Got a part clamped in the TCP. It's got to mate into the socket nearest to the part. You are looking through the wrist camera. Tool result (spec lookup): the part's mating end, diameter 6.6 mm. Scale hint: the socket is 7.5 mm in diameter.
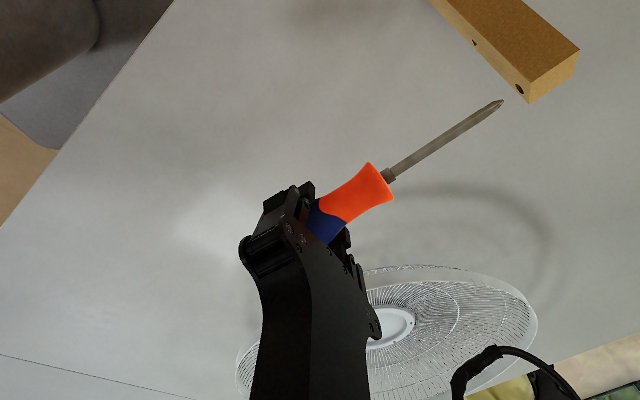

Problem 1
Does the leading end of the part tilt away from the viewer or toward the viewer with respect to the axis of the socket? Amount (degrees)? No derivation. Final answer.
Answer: away, 9°
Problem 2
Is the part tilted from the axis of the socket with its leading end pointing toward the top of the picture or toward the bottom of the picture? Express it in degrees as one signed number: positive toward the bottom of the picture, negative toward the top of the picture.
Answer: 1
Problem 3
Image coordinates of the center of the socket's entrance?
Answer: (519, 89)
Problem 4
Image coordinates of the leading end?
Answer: (503, 100)
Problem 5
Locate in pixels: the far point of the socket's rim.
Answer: (517, 90)
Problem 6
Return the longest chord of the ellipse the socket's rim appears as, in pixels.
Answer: 13 px
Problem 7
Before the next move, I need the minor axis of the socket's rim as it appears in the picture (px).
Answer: 4 px
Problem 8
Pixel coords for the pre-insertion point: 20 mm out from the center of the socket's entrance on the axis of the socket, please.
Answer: (486, 111)
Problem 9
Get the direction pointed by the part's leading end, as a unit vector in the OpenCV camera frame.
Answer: [0.81, -0.55, -0.19]
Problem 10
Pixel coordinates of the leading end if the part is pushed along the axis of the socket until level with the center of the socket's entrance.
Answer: (519, 88)
